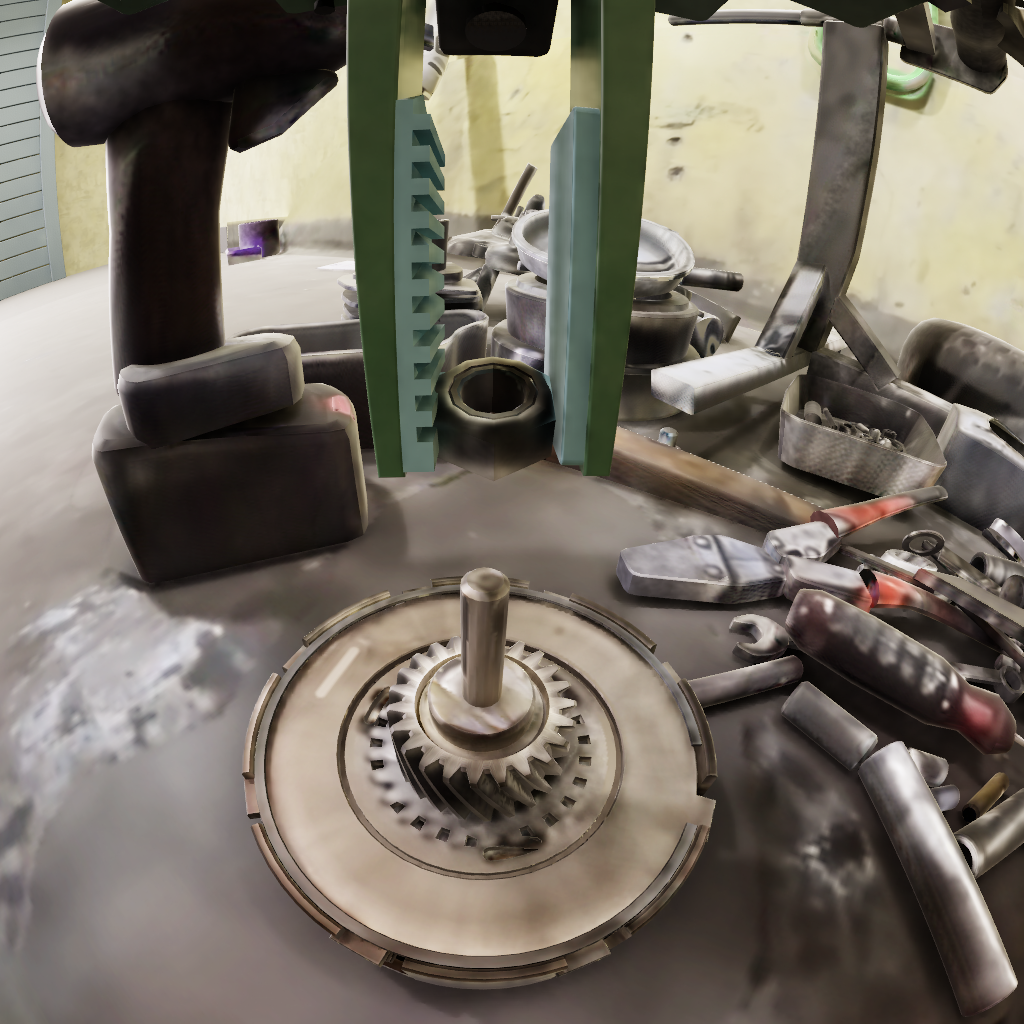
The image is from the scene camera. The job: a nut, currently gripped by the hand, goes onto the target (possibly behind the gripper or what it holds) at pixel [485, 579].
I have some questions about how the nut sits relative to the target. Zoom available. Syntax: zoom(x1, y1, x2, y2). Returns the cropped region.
zoom(320, 290, 690, 660)
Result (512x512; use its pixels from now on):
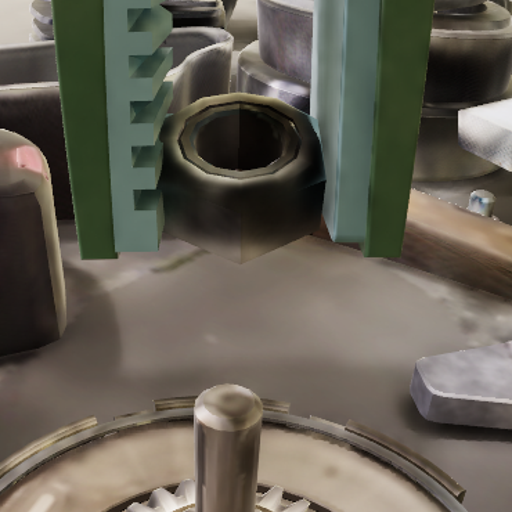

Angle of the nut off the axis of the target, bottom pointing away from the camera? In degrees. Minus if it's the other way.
18

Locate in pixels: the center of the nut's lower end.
[238, 197]

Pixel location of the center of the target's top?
[228, 401]

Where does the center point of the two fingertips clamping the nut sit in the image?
[239, 206]

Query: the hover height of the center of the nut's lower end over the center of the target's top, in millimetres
29.2 mm

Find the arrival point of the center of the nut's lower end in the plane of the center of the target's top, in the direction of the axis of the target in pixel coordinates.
[230, 399]
